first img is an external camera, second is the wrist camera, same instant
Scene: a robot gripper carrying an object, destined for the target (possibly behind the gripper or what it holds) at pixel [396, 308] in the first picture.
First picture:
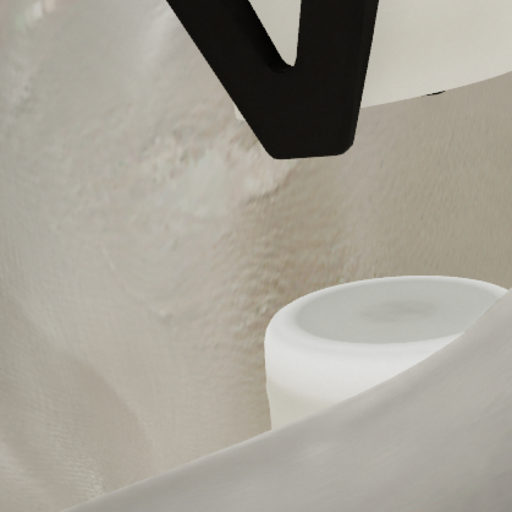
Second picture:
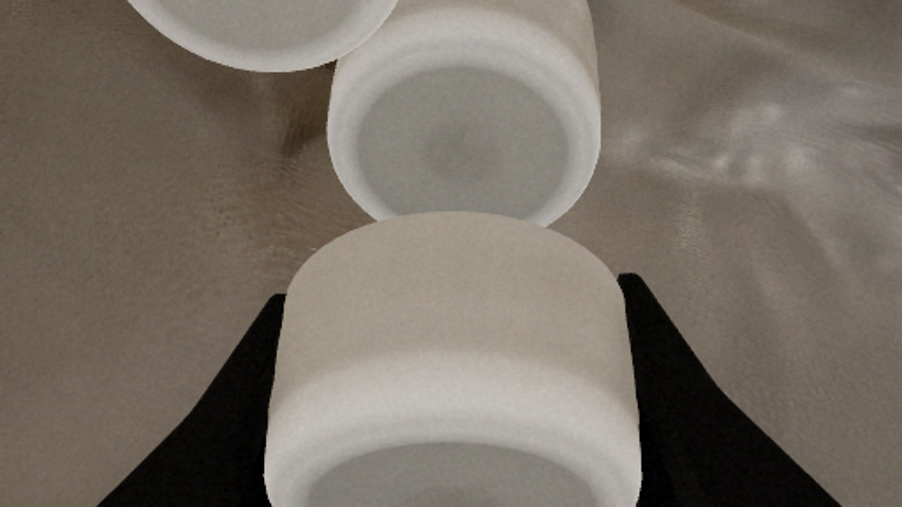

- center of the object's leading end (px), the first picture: (380, 87)
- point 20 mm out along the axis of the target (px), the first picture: (389, 207)
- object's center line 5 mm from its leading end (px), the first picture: (375, 60)
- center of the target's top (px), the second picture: (464, 157)
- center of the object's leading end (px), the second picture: (454, 324)
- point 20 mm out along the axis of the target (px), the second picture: (460, 229)
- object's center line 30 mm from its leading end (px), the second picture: (452, 501)
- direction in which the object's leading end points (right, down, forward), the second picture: [0.01, -0.77, 0.64]
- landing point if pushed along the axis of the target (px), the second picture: (463, 158)
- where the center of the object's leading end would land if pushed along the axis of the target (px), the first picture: (396, 307)
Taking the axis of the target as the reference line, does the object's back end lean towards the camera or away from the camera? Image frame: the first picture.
away
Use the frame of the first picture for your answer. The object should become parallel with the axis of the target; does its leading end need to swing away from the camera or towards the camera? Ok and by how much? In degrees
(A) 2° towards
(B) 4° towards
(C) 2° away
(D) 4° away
C
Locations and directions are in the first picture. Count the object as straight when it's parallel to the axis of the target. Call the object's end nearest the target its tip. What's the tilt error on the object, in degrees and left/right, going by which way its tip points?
6° right
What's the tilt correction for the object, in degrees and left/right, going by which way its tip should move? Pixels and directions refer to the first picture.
6° left
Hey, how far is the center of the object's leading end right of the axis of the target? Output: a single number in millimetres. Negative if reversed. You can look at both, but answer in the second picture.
-0.2
